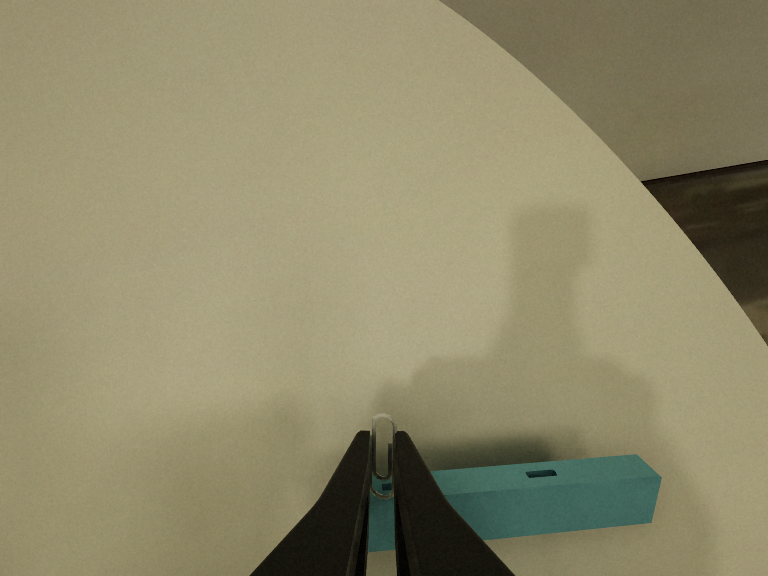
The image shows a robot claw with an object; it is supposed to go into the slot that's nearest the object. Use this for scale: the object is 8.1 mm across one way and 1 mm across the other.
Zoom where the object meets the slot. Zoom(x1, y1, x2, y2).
zoom(280, 396, 460, 576)
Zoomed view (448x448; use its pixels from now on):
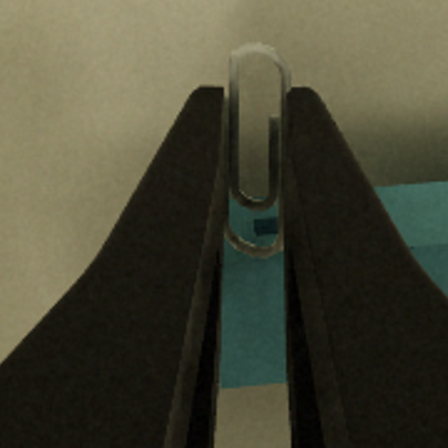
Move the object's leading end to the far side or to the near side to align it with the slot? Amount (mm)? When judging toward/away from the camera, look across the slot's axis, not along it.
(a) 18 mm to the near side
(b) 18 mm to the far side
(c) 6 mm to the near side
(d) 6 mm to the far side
d
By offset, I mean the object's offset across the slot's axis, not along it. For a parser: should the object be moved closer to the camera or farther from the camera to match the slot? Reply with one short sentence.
It should be moved farther from the camera.
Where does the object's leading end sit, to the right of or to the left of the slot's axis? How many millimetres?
5 mm left
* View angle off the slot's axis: 48°
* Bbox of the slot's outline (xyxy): [252, 213, 333, 235]
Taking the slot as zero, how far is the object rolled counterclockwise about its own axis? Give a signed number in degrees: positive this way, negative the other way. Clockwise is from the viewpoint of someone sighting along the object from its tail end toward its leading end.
-24
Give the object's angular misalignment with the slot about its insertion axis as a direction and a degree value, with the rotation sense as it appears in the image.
clockwise 24 deg
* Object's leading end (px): (253,255)
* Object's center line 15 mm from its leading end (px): (253,151)
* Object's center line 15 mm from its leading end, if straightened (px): (252,142)
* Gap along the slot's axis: 1 mm
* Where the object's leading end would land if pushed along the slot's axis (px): (253,263)
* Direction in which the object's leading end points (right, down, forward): [-0.01, 0.93, 0.35]
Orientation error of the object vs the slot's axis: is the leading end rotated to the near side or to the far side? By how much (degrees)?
5° to the far side
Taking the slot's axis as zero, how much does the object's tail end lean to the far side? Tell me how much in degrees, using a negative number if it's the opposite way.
-5
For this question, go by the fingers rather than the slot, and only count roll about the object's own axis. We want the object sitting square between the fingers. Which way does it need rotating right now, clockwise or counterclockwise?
It needs rotating counterclockwise, by 18°.
